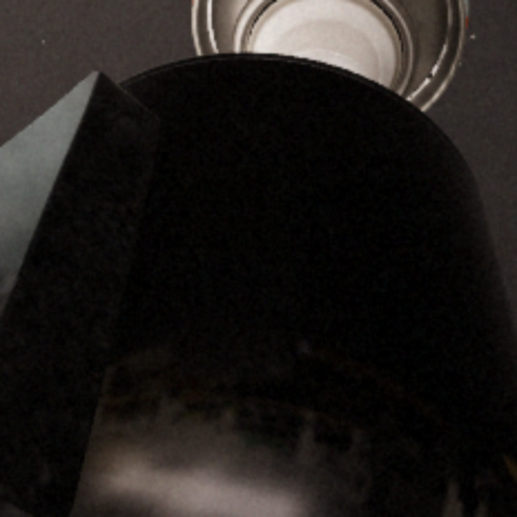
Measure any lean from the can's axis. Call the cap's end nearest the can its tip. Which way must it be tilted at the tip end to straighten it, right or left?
right
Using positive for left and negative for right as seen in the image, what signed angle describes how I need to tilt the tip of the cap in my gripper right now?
-3°
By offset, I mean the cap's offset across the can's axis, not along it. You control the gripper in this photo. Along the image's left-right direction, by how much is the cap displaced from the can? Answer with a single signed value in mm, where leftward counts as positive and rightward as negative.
+5.5 mm
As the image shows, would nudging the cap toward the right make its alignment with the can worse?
No
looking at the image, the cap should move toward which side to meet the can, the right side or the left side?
the right side
